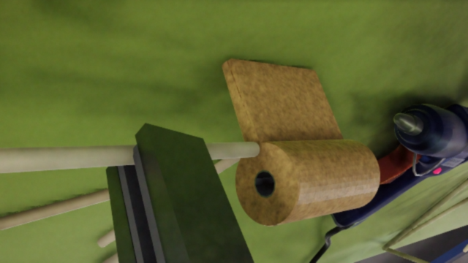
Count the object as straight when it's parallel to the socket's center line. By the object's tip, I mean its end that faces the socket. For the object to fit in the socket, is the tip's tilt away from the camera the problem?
Yes
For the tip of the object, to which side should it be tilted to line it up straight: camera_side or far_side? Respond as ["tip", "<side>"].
["tip", "camera_side"]
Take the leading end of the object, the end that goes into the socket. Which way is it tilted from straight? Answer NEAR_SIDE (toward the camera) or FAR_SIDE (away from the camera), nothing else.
FAR_SIDE
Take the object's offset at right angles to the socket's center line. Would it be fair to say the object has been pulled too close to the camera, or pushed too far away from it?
pushed
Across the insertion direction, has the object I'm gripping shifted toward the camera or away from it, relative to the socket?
It has shifted away from the camera.
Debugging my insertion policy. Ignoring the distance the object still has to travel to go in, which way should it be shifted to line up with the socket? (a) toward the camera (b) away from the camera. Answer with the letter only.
a
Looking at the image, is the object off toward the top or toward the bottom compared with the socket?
It's off toward the top of the image.
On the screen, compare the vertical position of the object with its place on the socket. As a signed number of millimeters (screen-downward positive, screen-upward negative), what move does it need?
+10 mm
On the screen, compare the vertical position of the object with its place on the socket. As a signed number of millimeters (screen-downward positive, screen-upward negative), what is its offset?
-10 mm
